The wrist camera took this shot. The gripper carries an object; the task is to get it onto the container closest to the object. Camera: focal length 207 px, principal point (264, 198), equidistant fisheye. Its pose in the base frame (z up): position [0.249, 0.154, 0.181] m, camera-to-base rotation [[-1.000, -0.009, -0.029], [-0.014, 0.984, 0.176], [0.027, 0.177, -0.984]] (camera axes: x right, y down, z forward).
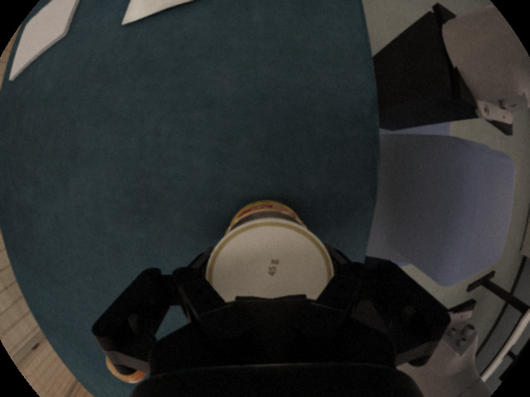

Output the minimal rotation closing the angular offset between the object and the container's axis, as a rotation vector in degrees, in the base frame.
[-11, -2, 0]

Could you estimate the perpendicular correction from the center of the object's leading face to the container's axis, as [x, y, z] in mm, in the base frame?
[0.0, -0.3, 0.0]

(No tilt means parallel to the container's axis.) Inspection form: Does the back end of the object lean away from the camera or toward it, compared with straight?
The back end leans 11° toward the camera.

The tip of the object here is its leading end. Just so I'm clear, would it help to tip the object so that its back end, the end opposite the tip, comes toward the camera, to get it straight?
No

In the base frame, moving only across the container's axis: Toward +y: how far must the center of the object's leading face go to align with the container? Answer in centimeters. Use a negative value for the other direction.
-0.03
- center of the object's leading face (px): (269, 278)
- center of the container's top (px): (267, 254)
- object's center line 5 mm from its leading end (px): (270, 281)
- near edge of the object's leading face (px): (264, 217)
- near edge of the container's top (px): (263, 208)
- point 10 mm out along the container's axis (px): (268, 260)
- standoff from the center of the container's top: 3.42 cm
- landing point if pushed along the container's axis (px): (267, 254)
